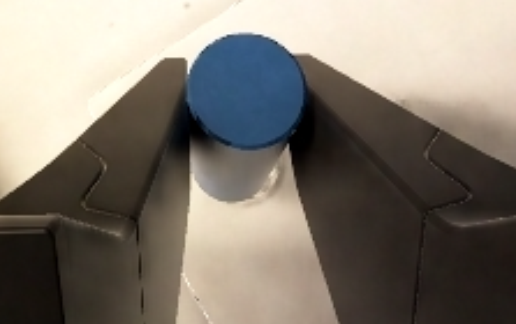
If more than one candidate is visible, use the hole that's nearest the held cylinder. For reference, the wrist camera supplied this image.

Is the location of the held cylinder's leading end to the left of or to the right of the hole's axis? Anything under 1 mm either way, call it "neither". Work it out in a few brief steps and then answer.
Leading end at (230, 160), hole at (241, 160)
Gap along the axis ≈ 19.3 mm
Pushed straight in, it lands at (231, 157)
Its miss has a component of 10.1 px left
Scale that way ≈ 4.44 px/mm
Offset = 10.1 / 4.44 = 2.3 mm
Final answer: left
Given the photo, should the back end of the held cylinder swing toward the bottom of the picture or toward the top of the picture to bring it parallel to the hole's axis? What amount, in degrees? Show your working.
Leading end at (230, 160)
30 mm back along its center line: (238, 123)
If it were straight, that would be at (227, 167)
The difference has a component of 44.6 px toward the top of the picture
At about 6.61 px/mm, that's 44.6 / 6.61 = 6.7 mm
Its back end leans asin(6.7 / 30) = 13° that way, so its leading end points toward the bottom of the picture
Final answer: 13° down
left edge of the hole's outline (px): (204, 160)
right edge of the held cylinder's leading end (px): (271, 161)
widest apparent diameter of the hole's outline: 78 px
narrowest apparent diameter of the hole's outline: 74 px
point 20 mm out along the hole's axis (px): (242, 164)
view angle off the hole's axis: 2°
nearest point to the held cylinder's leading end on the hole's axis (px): (241, 164)
